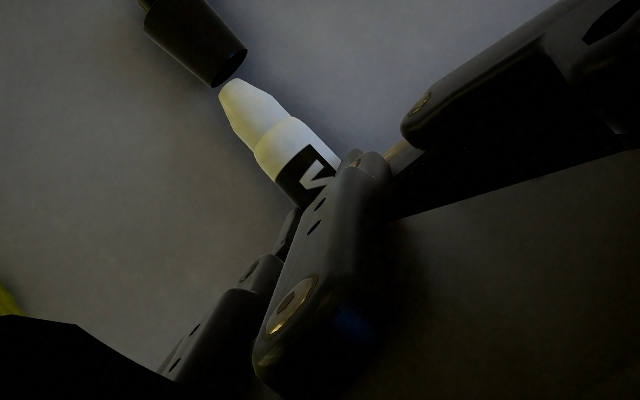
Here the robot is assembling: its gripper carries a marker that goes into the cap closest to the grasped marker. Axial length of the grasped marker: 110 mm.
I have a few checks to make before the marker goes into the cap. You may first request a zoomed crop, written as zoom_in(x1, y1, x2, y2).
zoom_in(150, 10, 350, 210)
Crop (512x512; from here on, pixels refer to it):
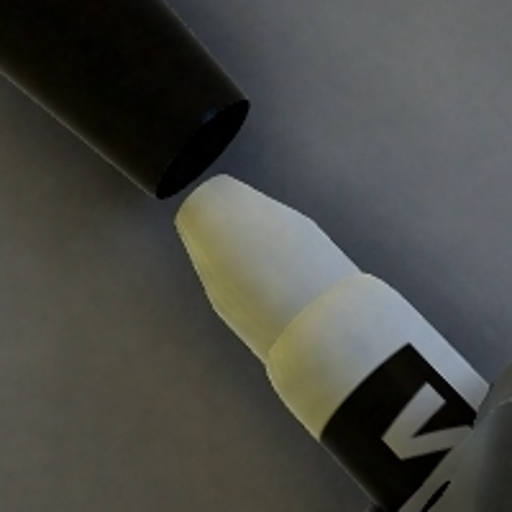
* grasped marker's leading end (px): (203, 202)
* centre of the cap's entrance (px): (200, 148)
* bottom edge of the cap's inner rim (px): (155, 196)
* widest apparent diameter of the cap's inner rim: 132 px
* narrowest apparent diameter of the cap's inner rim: 34 px
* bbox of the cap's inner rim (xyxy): [153, 97, 247, 197]
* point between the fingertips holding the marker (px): (503, 500)
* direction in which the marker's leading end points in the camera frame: [-0.68, -0.73, 0.12]
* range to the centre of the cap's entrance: 15.2 cm
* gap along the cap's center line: 5 mm
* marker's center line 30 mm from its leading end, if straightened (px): (399, 394)
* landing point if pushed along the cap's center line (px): (172, 171)

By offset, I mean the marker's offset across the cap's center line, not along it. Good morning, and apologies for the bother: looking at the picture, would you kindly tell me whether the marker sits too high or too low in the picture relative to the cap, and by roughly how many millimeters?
Too low, by 4 mm

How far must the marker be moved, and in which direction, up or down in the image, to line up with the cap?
4 mm up

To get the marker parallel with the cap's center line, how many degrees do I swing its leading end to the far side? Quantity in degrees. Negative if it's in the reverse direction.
-10

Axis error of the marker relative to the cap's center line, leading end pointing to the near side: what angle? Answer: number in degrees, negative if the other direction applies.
-10
